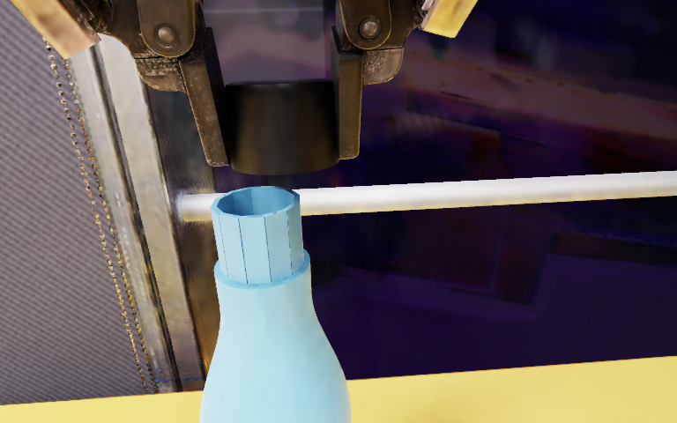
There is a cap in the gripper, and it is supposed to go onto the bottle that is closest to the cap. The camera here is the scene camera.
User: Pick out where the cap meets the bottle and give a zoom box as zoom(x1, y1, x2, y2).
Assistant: zoom(180, 0, 430, 250)
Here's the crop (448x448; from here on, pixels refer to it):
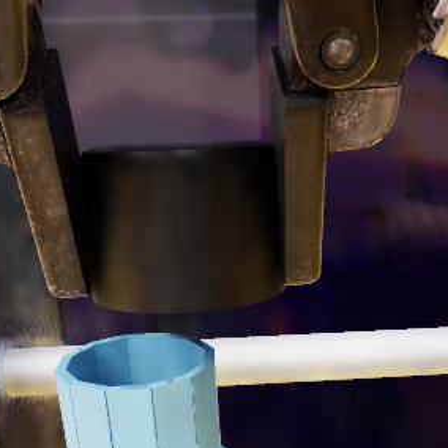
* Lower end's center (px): (190, 291)
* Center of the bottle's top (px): (136, 358)
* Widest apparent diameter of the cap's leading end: 192 px
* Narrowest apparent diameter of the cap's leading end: 38 px
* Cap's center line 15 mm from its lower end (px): (184, 213)
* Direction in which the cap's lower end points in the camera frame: [0.04, 0.95, 0.32]
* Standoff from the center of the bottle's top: 13.0 mm
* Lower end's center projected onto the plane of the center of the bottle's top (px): (195, 352)

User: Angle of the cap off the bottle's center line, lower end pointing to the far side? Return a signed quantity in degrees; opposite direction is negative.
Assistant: -4

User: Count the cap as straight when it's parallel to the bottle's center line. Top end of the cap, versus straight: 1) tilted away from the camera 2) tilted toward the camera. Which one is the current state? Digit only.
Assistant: 1

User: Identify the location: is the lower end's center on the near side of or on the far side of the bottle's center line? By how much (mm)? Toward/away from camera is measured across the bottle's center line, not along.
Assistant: 0.2 mm to the far side

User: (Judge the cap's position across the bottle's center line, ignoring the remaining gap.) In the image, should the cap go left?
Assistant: Yes
